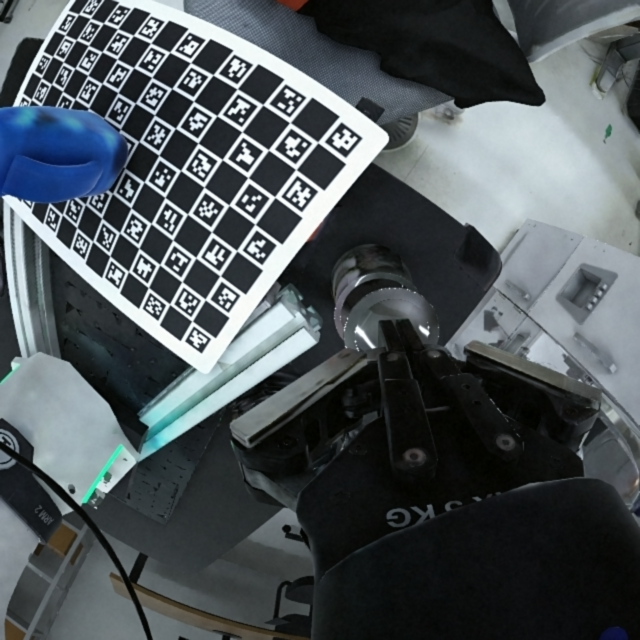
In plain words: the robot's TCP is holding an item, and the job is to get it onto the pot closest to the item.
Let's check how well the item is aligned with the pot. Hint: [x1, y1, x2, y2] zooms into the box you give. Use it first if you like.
[290, 230, 480, 420]
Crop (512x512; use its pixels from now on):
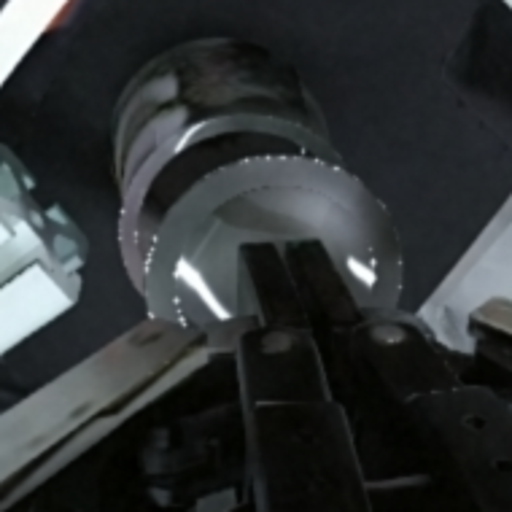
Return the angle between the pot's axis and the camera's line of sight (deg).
24.3 degrees
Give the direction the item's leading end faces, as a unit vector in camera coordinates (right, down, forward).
[0.08, -0.34, 0.94]
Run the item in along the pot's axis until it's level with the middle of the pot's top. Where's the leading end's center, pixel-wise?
[267, 253]
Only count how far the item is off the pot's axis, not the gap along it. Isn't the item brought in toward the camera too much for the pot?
No
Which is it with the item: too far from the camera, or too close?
Too far from the camera, 6.4 mm.
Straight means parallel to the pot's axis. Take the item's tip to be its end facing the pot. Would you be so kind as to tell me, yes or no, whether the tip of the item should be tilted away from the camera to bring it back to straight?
No
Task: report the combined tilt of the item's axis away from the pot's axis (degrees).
4.5 degrees
